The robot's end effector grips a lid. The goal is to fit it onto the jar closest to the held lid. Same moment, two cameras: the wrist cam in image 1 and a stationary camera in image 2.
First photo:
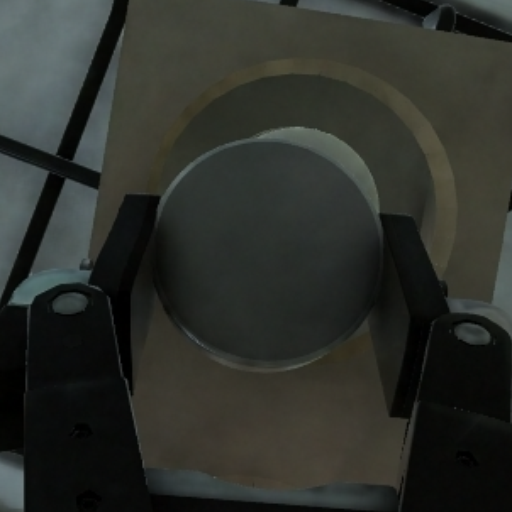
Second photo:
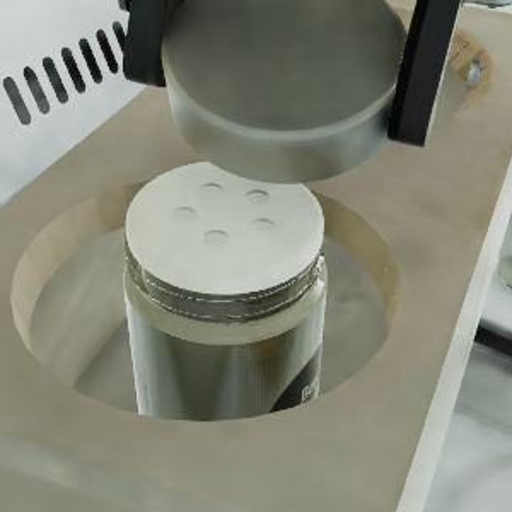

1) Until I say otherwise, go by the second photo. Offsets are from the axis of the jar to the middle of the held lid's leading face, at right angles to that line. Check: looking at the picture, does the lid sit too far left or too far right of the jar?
Too far right

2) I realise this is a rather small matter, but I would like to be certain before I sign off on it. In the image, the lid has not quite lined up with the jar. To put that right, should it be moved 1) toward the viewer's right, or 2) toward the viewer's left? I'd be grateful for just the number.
2

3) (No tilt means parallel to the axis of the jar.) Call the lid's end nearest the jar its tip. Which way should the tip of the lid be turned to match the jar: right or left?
Left

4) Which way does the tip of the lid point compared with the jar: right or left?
Right

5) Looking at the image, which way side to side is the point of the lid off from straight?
Right

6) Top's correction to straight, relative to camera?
16° away from the camera.

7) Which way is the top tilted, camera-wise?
Toward the camera.

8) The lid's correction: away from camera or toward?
Toward the camera.
